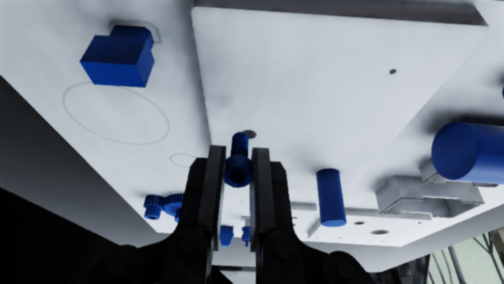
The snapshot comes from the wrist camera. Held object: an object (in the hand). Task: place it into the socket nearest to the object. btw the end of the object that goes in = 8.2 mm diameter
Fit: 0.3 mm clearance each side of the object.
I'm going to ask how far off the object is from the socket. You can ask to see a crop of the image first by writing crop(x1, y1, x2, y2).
crop(170, 40, 330, 200)
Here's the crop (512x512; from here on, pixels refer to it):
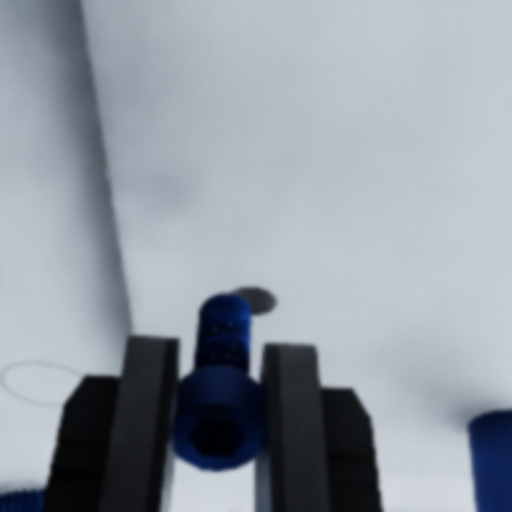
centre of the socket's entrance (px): (251, 301)
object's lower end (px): (225, 313)
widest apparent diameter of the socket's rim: 49 px
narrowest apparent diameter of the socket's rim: 28 px
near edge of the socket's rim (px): (252, 287)
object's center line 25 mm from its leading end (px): (217, 424)
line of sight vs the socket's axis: 56°
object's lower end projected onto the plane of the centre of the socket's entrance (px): (230, 249)
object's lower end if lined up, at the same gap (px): (247, 362)

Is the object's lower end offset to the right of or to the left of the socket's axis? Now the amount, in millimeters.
left, 4.2 mm

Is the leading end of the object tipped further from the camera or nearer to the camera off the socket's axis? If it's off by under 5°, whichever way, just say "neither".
further

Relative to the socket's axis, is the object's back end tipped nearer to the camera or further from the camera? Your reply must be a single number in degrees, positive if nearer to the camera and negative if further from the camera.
+20

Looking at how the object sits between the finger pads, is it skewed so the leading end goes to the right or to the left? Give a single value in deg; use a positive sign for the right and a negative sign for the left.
+2

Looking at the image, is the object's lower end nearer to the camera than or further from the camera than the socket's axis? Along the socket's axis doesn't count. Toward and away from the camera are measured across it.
nearer
